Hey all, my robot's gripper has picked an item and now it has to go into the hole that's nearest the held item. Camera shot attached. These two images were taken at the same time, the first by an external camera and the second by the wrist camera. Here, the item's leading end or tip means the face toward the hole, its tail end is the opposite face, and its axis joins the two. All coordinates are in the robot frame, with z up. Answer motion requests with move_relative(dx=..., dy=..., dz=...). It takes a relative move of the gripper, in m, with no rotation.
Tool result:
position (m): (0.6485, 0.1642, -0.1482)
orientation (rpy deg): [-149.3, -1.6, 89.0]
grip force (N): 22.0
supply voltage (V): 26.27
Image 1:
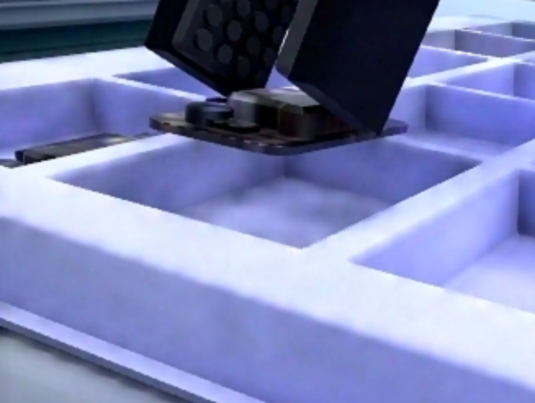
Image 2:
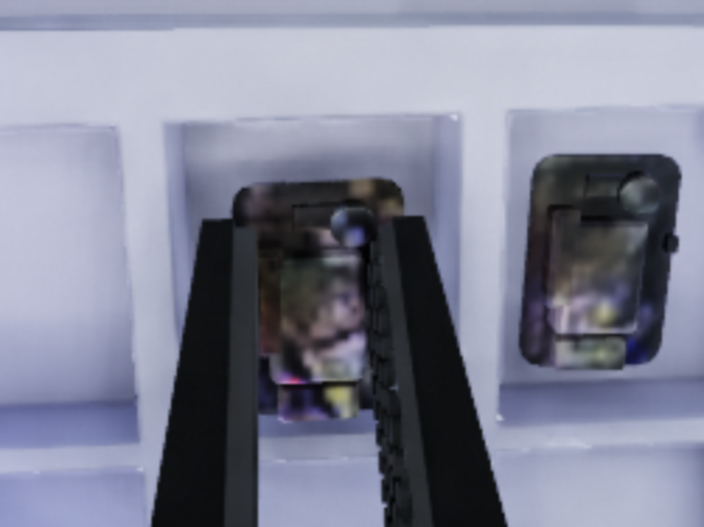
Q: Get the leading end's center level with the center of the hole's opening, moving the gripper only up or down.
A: move_relative(dx=0.0000, dy=0.0000, dz=-0.0068)

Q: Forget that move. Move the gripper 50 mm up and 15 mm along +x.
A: move_relative(dx=0.0150, dy=0.0000, dz=0.0500)
